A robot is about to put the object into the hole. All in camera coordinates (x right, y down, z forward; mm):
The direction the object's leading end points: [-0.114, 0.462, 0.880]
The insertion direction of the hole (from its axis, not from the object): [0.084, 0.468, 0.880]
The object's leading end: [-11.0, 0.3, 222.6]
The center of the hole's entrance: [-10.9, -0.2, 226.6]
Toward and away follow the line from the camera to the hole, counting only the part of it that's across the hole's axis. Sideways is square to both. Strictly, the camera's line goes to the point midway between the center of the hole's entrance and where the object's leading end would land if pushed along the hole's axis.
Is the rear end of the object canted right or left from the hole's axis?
Right

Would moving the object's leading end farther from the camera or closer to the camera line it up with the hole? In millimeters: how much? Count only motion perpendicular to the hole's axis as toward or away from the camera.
Farther, 2.3 mm

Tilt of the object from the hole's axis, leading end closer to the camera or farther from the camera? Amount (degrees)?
Farther, 3°
